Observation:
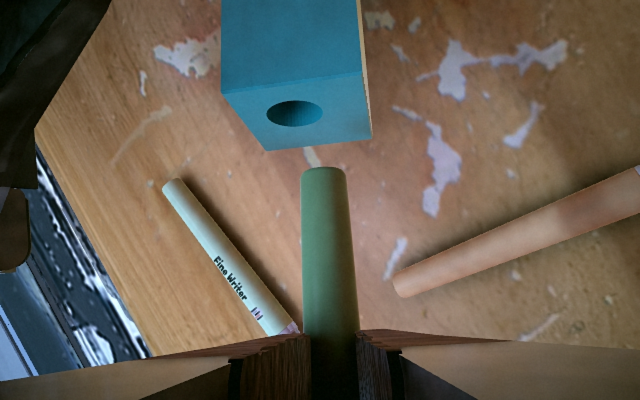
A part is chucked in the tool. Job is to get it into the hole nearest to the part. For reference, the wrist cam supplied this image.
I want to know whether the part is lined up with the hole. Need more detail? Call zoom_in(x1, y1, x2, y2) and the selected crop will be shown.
zoom_in(170, 20, 540, 390)
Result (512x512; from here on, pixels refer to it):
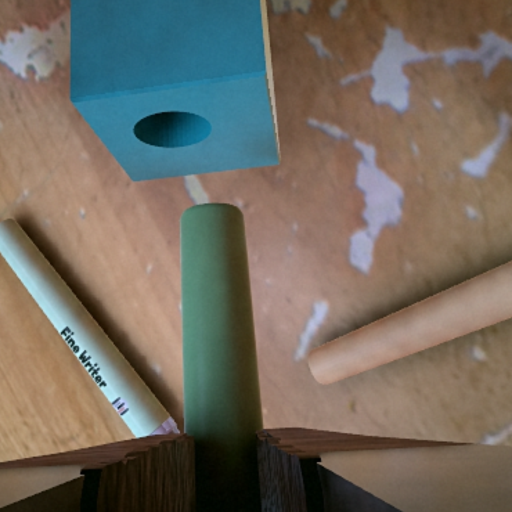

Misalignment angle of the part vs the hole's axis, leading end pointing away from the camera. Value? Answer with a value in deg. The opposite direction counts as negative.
1

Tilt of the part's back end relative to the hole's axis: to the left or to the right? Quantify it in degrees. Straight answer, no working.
0°

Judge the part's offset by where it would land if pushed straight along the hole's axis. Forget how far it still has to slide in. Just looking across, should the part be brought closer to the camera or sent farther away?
closer

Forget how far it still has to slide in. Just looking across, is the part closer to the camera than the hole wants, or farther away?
farther away

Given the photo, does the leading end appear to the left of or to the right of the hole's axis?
right

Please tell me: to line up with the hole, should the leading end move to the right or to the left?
left

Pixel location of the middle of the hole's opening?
(172, 130)

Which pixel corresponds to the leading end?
(211, 211)

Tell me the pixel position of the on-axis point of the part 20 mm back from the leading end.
(219, 349)

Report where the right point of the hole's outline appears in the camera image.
(211, 128)

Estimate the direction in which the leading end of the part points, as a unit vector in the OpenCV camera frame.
[-0.05, -0.95, 0.30]

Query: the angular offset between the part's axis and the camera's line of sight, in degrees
69°

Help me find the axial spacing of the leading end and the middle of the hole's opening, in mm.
12.4 mm

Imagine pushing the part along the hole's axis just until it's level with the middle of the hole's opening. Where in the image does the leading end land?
(207, 134)

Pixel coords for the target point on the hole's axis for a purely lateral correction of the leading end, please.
(175, 209)
